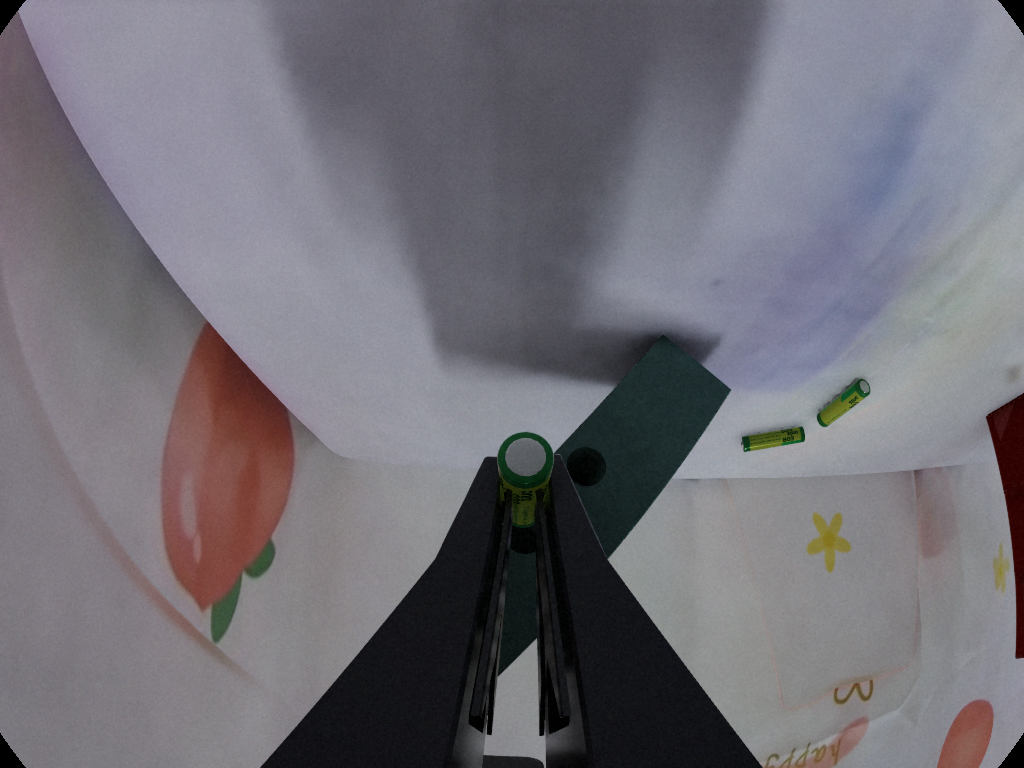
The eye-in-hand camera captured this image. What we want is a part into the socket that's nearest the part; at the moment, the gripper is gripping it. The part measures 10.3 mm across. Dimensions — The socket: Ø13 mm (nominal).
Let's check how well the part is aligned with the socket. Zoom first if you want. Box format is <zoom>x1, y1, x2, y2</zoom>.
<zoom>430, 420, 570, 560</zoom>
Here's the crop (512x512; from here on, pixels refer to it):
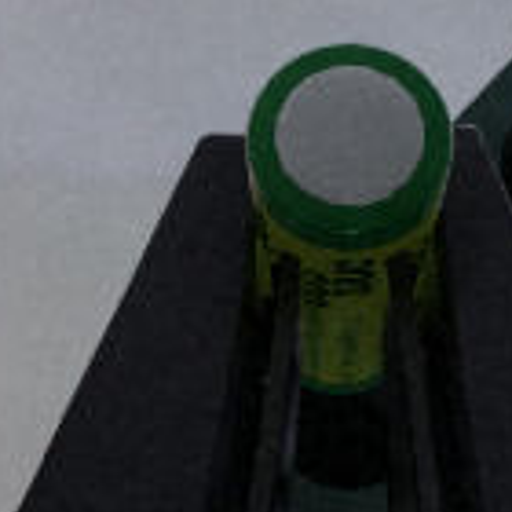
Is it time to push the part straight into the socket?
No. Tilt the part's tail end 4° to the right, pivoting on its leading end. Shift the part 1.6 mm to the right and 4.4 mm toward the bottom of the picture. Then push it straight in.
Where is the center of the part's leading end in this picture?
(339,331)
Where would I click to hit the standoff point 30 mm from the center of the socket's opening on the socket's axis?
(389,341)
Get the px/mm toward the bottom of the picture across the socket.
12.0
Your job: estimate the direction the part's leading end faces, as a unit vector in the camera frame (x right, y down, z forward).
[0.01, 0.50, 0.87]
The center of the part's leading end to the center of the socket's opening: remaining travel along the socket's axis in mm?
Unclear from nearly end-on: roughly 8 to 22 mm. A side view would settle it.
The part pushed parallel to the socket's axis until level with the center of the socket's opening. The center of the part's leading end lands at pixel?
(327,358)
